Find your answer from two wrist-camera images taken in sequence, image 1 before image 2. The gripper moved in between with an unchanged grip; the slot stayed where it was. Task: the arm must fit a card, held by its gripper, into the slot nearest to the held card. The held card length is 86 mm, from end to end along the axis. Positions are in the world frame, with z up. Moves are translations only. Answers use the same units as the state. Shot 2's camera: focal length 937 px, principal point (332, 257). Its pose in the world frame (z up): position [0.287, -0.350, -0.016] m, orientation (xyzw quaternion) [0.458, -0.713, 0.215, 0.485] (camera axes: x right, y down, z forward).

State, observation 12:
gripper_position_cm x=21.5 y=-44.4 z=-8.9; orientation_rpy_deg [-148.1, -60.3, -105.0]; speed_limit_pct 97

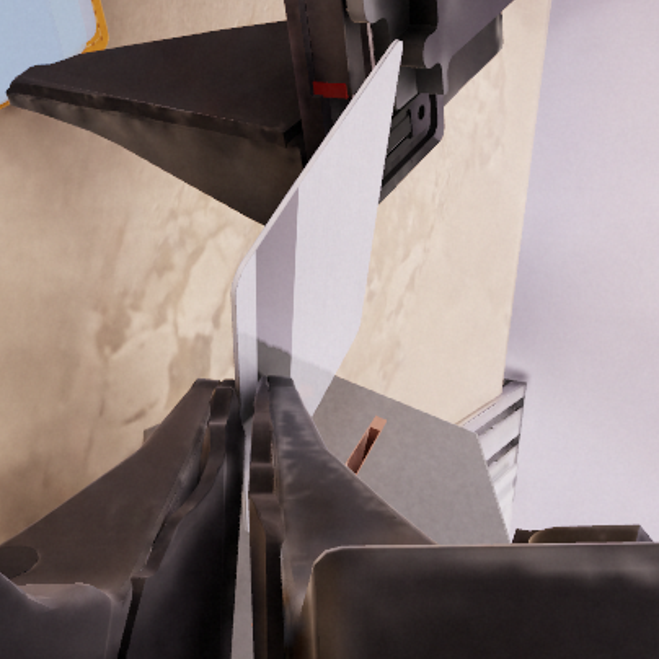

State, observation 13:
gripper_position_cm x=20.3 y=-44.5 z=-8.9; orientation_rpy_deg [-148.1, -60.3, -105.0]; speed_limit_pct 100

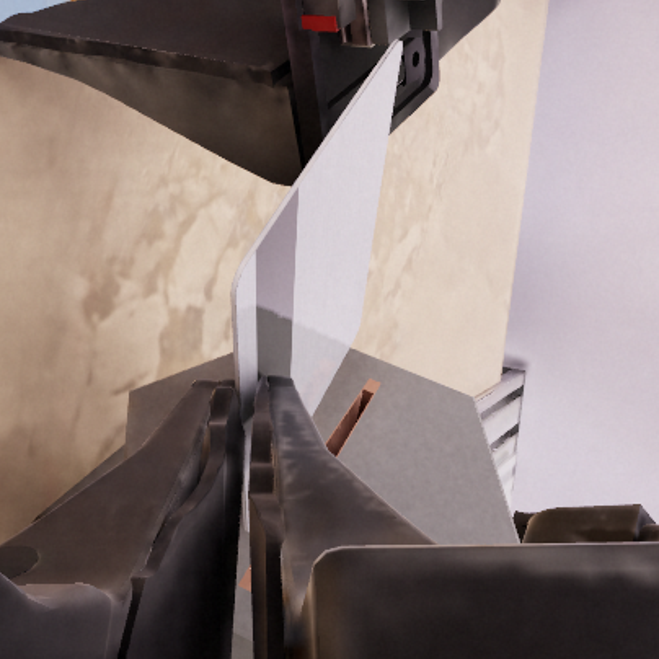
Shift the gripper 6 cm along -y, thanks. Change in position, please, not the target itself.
x=0.0 y=-6.0 z=0.0
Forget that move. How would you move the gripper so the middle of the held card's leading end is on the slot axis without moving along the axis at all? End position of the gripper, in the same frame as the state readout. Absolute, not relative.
x=20.1 y=-44.2 z=-8.4
